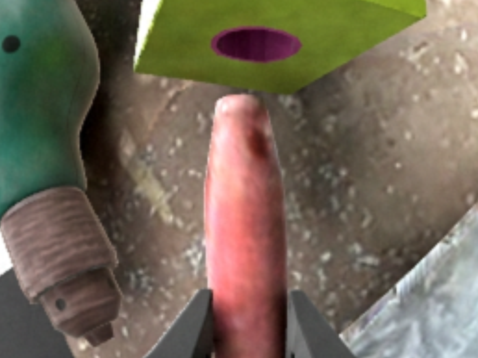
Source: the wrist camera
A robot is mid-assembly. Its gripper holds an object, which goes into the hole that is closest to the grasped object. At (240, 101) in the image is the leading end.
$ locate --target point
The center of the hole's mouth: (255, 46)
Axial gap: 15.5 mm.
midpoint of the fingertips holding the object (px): (250, 308)
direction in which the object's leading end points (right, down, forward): [-0.03, -0.98, 0.18]
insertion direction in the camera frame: [0.05, -0.98, 0.17]
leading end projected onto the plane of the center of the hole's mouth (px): (243, 45)
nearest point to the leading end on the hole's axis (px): (252, 102)
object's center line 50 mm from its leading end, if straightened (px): (229, 300)

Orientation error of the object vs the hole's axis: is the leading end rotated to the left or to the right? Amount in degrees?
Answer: left, 5°

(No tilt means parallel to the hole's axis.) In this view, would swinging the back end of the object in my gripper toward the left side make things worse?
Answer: No

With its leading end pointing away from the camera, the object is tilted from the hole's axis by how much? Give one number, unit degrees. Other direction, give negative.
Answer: 1
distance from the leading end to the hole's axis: 3.1 mm
